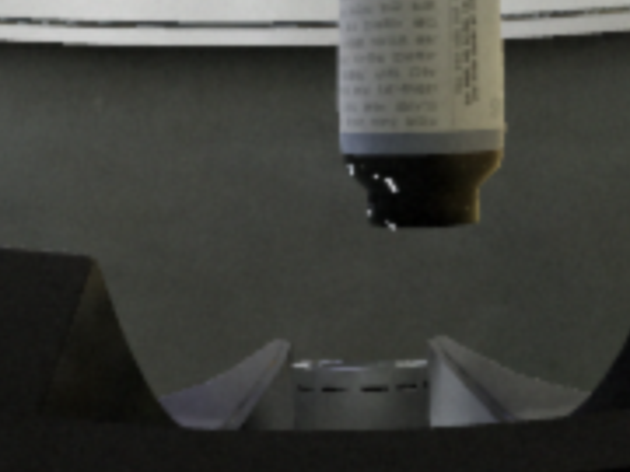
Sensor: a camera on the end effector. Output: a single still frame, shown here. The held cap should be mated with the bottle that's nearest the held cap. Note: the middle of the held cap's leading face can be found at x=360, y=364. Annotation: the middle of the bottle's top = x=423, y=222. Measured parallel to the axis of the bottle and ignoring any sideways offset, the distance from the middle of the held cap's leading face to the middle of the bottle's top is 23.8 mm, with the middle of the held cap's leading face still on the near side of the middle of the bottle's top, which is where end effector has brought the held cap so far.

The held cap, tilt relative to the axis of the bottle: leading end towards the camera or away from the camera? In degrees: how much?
away, 11 degrees
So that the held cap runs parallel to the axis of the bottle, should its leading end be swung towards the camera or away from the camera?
towards
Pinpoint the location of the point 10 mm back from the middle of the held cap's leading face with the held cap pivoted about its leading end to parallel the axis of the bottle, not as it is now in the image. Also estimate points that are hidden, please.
x=360, y=422
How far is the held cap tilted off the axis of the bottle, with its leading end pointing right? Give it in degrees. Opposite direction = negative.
-1
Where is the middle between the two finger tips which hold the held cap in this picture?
x=352, y=359
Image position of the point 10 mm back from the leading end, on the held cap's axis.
x=361, y=425
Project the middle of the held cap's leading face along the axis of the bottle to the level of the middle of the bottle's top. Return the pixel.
x=359, y=218
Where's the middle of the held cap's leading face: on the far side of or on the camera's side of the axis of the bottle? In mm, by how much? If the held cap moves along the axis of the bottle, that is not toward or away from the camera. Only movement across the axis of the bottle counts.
Hard to tell from this view: probably between 9 mm to the camera's side and 11 mm to the far side. A closer look or another angle would help.
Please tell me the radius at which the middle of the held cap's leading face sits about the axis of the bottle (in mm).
12 mm
